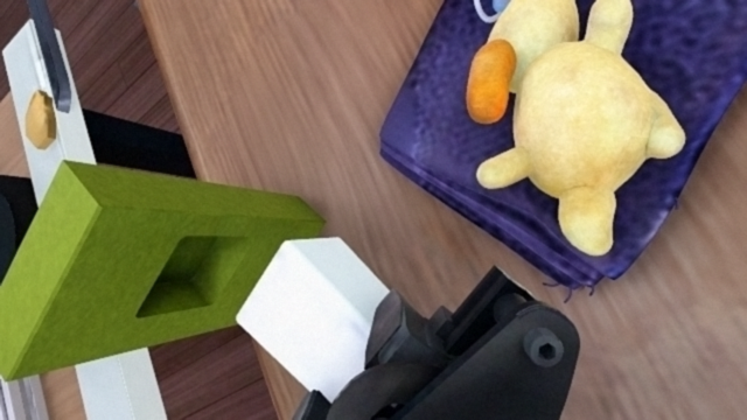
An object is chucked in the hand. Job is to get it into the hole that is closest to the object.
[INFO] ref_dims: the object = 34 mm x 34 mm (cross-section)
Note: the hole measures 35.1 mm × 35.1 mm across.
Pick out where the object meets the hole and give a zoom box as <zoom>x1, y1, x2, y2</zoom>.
<zoom>0, 10, 410, 420</zoom>
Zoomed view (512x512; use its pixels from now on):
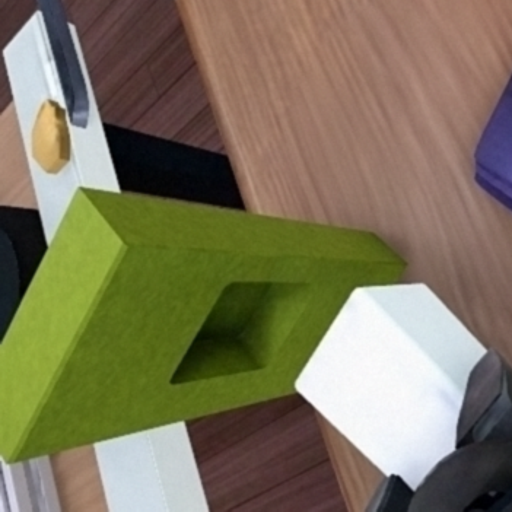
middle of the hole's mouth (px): x=249, y=330
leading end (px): x=361, y=329
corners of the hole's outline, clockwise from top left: x=227, y=281, x=321, y=282, x=266, y=368, x=166, y=386
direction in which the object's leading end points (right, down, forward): [-0.71, -0.60, 0.36]
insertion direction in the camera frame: [-0.71, -0.59, 0.38]
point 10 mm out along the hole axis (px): x=269, y=353
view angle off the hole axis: 58 deg
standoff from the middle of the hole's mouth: 24 mm
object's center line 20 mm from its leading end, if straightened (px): x=409, y=378
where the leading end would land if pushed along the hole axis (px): x=309, y=276
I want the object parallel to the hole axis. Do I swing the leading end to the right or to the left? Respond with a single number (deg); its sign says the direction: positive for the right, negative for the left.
0
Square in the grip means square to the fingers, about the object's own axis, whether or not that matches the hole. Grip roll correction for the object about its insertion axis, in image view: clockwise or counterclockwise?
clockwise
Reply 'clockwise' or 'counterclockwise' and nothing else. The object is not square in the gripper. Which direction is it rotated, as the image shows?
counterclockwise
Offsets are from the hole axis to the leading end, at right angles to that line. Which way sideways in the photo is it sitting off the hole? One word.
right
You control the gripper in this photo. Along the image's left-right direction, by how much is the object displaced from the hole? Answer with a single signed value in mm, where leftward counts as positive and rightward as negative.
-22 mm
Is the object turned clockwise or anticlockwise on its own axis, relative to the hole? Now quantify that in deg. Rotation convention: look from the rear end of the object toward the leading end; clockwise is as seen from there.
2 deg anticlockwise
